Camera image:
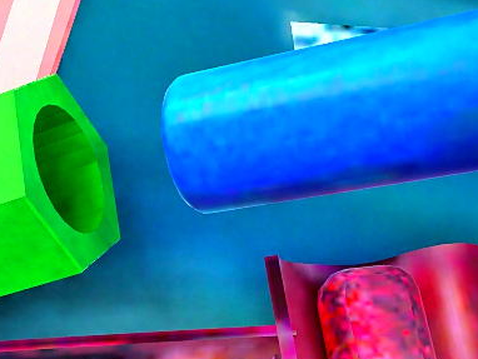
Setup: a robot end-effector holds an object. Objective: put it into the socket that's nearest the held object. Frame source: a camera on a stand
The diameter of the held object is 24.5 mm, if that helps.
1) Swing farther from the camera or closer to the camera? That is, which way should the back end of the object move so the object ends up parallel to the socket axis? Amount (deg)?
2° farther
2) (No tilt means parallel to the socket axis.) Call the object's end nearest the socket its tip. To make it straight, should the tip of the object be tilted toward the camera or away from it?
The tip should be tilted 2° toward the camera.
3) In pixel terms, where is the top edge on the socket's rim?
[48, 104]
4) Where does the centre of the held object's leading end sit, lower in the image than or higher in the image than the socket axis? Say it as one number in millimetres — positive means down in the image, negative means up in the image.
3
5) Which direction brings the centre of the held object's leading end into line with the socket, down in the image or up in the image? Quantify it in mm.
3 mm up
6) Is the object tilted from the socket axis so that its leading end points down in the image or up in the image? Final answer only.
up
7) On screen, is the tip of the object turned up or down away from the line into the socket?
up
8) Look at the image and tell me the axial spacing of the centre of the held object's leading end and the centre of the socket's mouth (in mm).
25
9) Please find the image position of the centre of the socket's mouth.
[69, 168]
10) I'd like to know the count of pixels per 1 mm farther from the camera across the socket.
2.3
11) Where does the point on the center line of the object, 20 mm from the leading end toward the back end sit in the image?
[294, 125]
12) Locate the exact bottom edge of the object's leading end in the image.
[198, 212]
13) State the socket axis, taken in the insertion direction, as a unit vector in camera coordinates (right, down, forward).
[-0.86, 0.29, 0.42]
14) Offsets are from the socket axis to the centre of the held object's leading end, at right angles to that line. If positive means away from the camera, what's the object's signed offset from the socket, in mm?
-4 mm
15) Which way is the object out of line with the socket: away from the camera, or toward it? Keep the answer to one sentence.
It is out of line toward the camera.
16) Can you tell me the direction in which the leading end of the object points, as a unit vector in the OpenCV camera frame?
[-0.88, 0.16, 0.44]
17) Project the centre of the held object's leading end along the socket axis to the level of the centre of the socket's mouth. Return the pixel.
[66, 185]
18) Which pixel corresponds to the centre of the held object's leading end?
[185, 146]
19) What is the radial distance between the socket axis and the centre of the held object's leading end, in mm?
5
